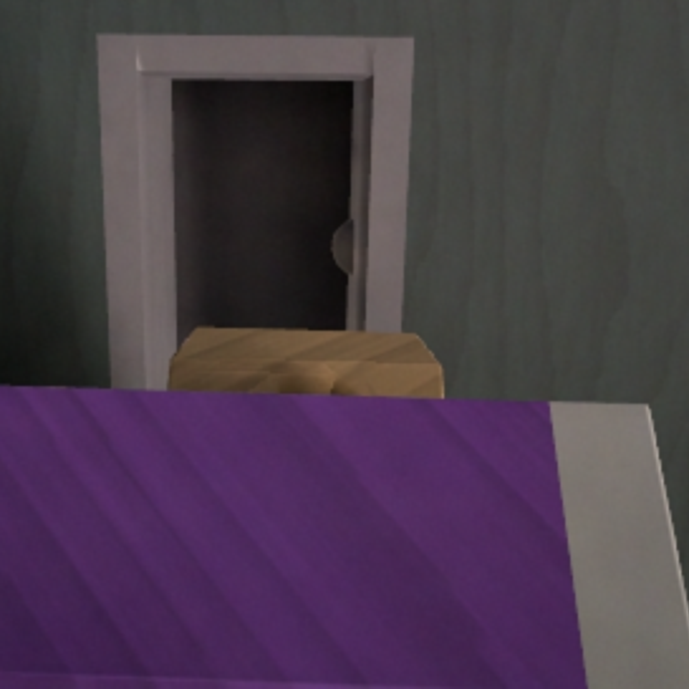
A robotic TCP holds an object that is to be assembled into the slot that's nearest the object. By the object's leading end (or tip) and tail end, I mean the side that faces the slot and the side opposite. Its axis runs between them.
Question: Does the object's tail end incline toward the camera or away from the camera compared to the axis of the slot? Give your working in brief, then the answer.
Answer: Leading end at (300, 485)
10 mm back along its center line: (298, 601)
If it were straight, that would be at (299, 566)
The difference has a component of 41.1 px away from the camera
At about 11.41 px/mm, that's 41.1 / 11.41 = 3.6 mm
Its tail end leans asin(3.6 / 10) = 21° that way, so its leading end points toward the camera
=> away
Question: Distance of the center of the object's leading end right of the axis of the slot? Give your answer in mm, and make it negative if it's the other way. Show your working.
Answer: Leading end at (300, 485), slot at (254, 288)
Gap along the axis ≈ 28.7 mm
Pushed straight in, it lands at (303, 313)
Its miss has a component of 50.2 px right
Scale that way ≈ 10.54 px/mm
Offset = 50.2 / 10.54 = 4.8 mm
=> 4.8
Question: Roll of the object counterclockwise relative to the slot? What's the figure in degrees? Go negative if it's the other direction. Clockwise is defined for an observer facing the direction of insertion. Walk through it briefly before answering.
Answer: Across its leading end, its midline runs from (195, 482) to (406, 488)
Matched to the slot, that would run from (195, 482) to (406, 488)
So it's rolled about 0°
=> 0
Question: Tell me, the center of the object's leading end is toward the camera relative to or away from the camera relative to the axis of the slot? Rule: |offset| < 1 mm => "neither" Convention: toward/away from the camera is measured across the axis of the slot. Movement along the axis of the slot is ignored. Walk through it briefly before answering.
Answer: Leading end at (300, 485), slot at (254, 288)
Gap along the axis ≈ 28.7 mm
Pushed straight in, it lands at (303, 313)
Its miss has a component of 22.4 px away from the camera
Scale that way ≈ 9.41 px/mm
Offset = 22.4 / 9.41 = 2.4 mm
=> away
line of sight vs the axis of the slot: 27 deg
